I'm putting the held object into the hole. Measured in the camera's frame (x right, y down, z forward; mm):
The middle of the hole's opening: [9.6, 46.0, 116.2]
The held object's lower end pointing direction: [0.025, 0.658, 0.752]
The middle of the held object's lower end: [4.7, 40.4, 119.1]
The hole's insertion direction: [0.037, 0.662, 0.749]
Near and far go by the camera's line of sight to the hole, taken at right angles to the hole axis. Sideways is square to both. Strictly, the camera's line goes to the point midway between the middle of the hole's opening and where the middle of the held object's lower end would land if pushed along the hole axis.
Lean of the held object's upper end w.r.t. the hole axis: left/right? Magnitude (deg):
0.7 deg right

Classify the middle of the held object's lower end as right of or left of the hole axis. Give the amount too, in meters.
0.0052 m left

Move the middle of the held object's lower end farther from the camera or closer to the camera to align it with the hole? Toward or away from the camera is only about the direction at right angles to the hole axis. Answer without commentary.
Closer
